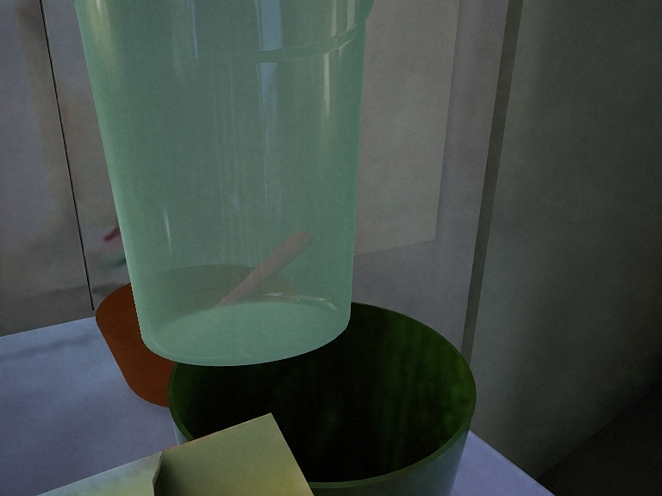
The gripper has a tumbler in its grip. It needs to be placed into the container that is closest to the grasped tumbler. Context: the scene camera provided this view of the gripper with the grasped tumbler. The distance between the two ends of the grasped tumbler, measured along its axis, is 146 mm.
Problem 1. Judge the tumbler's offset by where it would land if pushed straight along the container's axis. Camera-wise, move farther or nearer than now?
Nearer
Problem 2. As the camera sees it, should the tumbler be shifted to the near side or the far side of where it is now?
the near side
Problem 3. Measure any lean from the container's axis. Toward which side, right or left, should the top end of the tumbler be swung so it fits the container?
right
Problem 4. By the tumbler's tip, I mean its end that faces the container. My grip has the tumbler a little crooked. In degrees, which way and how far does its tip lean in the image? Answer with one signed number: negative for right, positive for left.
-2°
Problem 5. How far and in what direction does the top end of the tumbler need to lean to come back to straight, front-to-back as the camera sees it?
10° toward the camera
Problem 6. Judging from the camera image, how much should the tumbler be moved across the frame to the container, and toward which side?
19.0 mm toward the right
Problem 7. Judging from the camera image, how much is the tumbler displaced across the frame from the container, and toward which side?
19.0 mm toward the left
